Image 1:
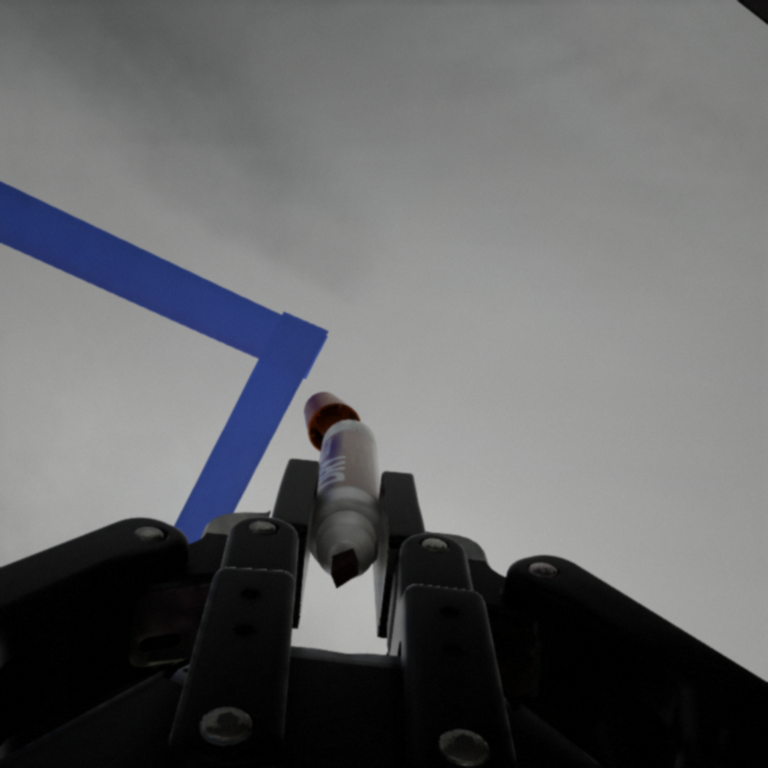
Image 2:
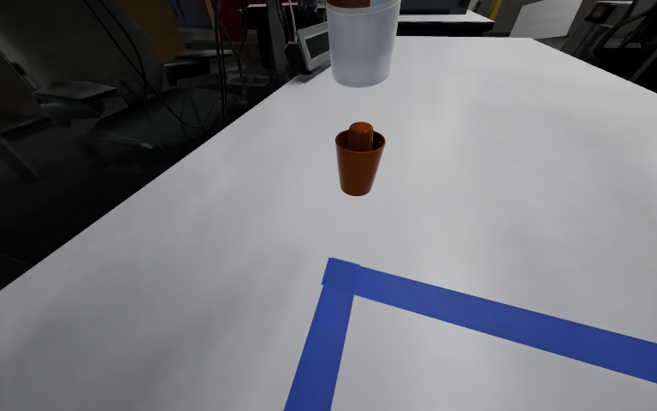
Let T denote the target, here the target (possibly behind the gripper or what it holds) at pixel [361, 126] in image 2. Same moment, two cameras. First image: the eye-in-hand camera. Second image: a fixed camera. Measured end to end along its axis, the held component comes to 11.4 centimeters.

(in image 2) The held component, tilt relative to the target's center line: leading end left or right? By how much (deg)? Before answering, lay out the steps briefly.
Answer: Leading end at (360, 71)
10 mm back along its center line: (361, 31)
If it were straight, that would be at (364, 28)
The difference has a component of 2.0 px left
At about 3.78 px/mm, that's 2.0 / 3.78 = 0.5 mm
Its tail end leans asin(0.5 / 10) = 3° that way, so its leading end points right
=> right, 3°

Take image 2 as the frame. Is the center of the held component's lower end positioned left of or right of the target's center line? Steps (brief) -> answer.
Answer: Leading end at (360, 71), target at (361, 126)
Gap along the axis ≈ 17.2 mm
Pushed straight on, it lands at (356, 126)
Its miss has a component of 4.7 px left
Scale that way ≈ 2.77 px/mm
Offset = 4.7 / 2.77 = 1.7 mm
=> left

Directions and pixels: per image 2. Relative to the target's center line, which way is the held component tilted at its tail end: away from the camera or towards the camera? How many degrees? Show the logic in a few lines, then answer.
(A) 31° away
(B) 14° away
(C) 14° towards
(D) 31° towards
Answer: If it were straight, the held component would be seen about 77° from end-on
It's seen about 63° from end-on
Its tail end leans 77 - 63 = 14° towards the camera, so its leading end points away from the camera
=> C

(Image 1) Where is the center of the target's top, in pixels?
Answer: (337, 434)

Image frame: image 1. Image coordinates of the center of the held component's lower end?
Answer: (349, 446)

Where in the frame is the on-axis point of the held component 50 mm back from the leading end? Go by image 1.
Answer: (347, 486)

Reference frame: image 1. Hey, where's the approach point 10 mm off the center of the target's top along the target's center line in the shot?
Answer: (343, 443)

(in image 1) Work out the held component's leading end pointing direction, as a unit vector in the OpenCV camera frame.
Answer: [-0.03, -0.14, 0.99]

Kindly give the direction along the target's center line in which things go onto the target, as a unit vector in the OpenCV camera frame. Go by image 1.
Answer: [-0.25, -0.26, 0.93]

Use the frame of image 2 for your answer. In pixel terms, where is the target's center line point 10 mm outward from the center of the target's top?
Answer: (364, 96)

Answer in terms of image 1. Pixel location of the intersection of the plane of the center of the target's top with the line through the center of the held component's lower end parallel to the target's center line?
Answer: (338, 429)

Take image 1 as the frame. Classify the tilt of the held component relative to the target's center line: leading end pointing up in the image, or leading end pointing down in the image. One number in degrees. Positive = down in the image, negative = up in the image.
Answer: 8
